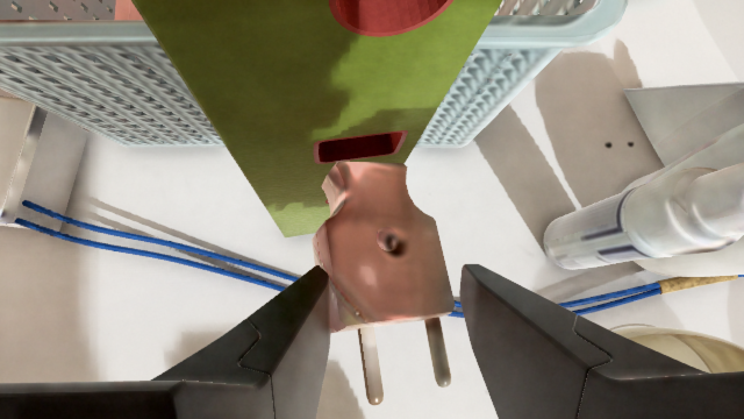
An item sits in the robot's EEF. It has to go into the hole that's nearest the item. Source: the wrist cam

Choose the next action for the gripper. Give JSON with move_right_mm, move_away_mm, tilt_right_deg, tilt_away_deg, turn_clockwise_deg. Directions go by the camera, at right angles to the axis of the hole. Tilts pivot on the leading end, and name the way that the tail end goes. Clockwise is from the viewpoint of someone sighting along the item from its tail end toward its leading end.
{"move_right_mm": 0.2, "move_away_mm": 0.4, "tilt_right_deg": 0, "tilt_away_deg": 10, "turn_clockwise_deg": -16}

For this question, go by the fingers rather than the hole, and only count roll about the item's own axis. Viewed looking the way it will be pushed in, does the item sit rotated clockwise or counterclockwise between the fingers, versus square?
clockwise

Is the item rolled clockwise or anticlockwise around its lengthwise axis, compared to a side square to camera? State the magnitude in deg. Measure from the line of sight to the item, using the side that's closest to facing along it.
Clockwise, 24 deg
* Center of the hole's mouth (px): (359, 148)
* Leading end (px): (362, 172)
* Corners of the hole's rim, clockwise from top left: (318, 142), (404, 131), (393, 153), (318, 163)
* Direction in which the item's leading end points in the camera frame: [-0.17, -0.92, 0.36]
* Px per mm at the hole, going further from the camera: 1.2
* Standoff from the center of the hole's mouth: 7.4 mm
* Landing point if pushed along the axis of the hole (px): (358, 148)
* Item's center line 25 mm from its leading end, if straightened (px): (378, 258)
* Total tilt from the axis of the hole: 10 deg
